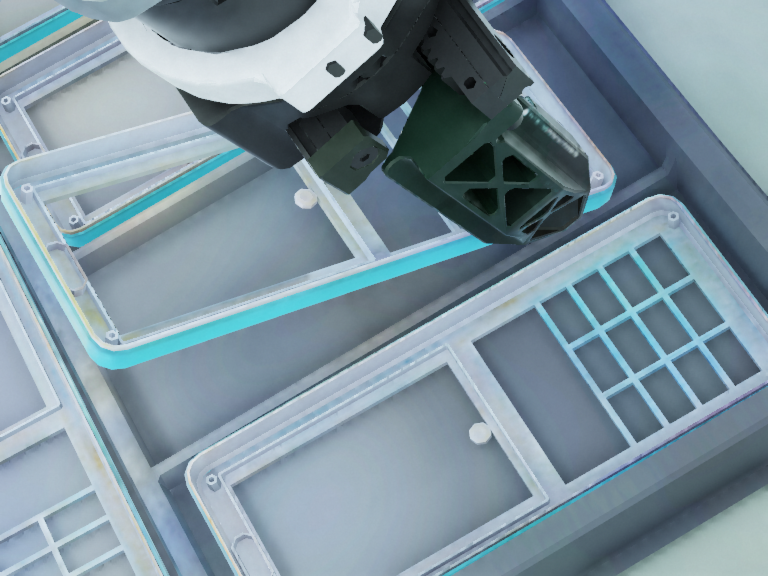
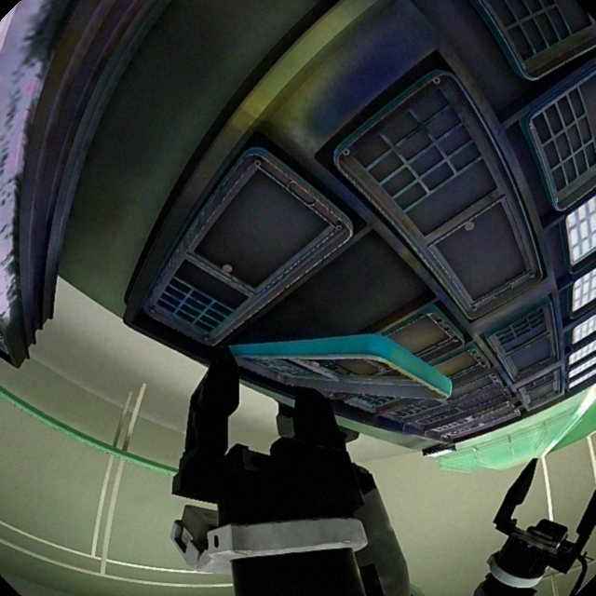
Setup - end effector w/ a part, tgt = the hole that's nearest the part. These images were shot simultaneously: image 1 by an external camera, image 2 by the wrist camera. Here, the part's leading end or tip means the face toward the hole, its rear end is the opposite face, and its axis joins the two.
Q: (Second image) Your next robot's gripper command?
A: Tilt the part's rear end 14° right and 17° closer to the camera, pivoting on its leading end. Move the part 11 mm farther from the camera. Then push it straight in.
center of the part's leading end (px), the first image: (314, 197)
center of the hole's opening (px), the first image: (351, 219)
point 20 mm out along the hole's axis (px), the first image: (335, 174)
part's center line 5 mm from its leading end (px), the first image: (318, 182)
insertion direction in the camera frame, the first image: [0.16, 0.47, 0.87]
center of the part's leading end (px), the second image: (311, 362)
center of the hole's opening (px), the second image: (313, 330)
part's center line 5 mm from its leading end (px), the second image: (308, 371)
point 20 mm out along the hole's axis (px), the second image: (312, 359)
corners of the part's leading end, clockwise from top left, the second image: (220, 344), (381, 329), (456, 381), (285, 373)
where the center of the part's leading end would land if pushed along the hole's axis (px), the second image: (313, 319)
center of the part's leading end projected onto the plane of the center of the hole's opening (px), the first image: (337, 258)
